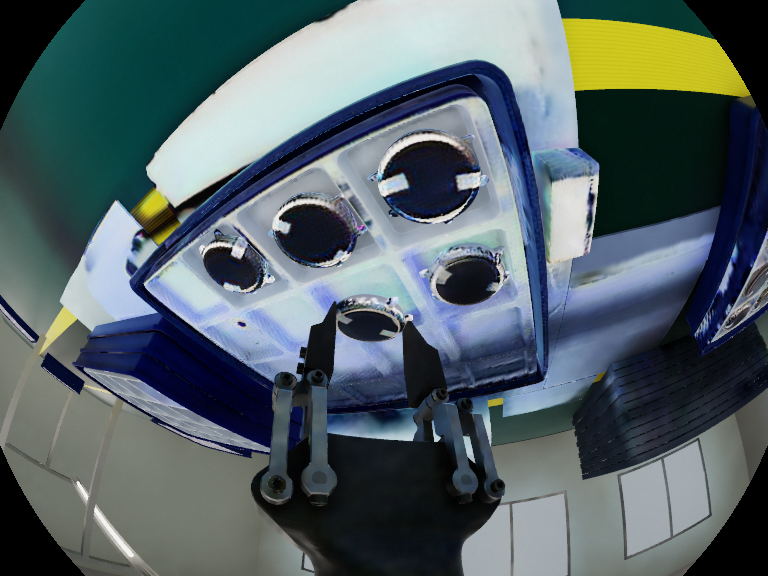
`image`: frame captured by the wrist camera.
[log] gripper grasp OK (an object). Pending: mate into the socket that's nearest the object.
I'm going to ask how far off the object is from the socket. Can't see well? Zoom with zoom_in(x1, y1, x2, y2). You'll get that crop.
zoom_in(250, 220, 450, 420)
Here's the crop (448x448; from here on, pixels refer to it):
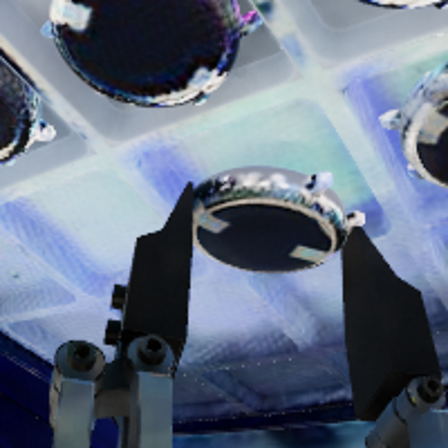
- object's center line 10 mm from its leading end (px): (264, 235)

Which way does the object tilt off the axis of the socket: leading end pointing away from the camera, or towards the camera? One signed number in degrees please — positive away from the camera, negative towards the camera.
-5
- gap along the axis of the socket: 2 mm
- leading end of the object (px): (267, 204)
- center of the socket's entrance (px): (266, 198)
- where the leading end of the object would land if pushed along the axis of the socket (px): (267, 198)
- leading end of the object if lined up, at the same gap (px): (265, 204)
